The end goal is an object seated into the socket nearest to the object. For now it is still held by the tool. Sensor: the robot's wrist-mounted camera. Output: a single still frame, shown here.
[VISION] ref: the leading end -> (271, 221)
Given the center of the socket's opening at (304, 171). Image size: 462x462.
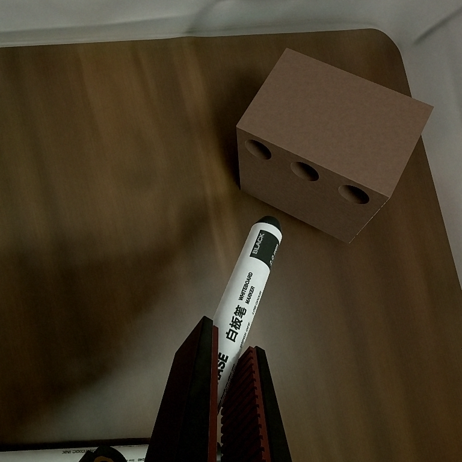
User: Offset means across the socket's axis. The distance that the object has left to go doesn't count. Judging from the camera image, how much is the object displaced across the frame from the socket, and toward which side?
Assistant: 2.4 mm toward the left

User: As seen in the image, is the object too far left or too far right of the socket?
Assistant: Too far left

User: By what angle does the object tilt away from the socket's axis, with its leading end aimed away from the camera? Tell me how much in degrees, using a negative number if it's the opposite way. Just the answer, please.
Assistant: 19.2

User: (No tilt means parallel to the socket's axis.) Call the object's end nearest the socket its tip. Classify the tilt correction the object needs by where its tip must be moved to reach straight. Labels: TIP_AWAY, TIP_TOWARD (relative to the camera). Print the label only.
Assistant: TIP_TOWARD
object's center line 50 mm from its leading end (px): (239, 302)
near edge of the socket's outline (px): (308, 165)
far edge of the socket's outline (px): (300, 177)
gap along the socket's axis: 35.3 mm
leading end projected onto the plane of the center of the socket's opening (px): (300, 169)
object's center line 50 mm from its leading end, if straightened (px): (224, 304)
